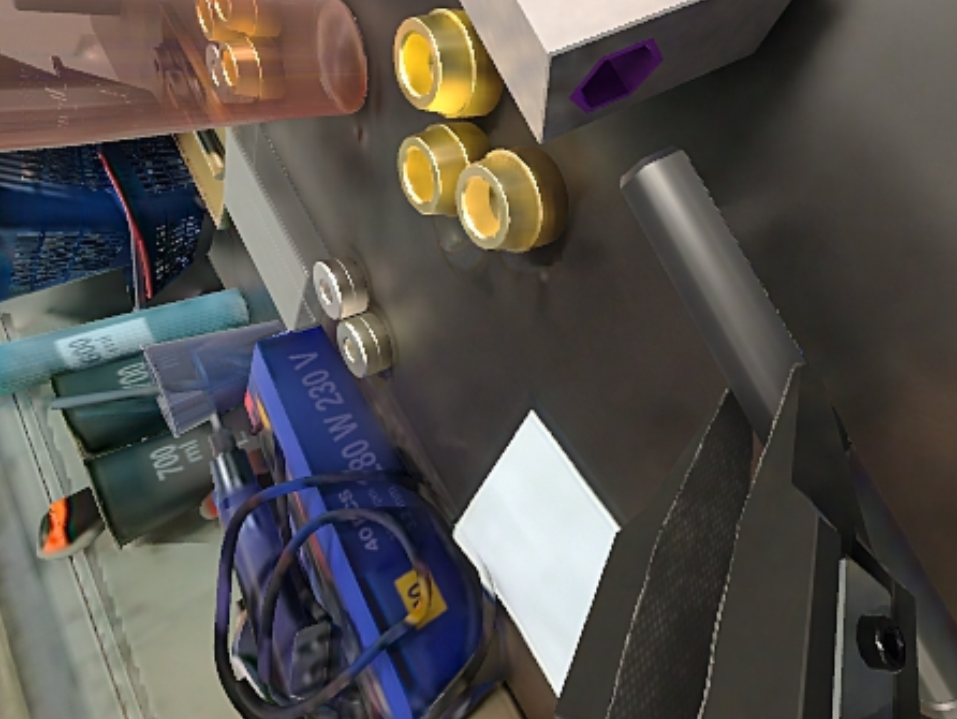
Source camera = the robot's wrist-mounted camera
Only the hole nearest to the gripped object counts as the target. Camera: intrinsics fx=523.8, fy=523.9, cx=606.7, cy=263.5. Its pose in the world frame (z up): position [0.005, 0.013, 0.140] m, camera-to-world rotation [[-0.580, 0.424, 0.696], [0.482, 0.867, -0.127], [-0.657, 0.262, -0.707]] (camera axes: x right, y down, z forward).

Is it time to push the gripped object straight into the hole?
No. Shift the gripped object 3.2 mm right. Then push it straight in.

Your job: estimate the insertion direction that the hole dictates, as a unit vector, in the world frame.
[0.00, -1.00, 0.00]

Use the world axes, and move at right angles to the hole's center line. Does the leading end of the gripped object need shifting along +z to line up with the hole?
No

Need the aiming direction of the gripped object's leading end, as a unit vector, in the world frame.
[0.00, -1.00, -0.02]

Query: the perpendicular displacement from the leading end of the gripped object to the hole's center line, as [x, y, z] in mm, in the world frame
[-2.7, 0.0, -1.8]
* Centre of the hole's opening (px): (617, 78)
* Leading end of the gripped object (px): (650, 164)
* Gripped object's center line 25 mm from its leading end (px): (709, 268)
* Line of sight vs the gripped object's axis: 75°
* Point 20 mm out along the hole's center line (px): (663, 157)
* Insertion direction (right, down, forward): [-0.48, -0.87, 0.13]
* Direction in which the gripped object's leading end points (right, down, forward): [-0.47, -0.87, 0.14]
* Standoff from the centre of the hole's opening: 19.8 mm
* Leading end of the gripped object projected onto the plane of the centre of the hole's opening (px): (604, 86)
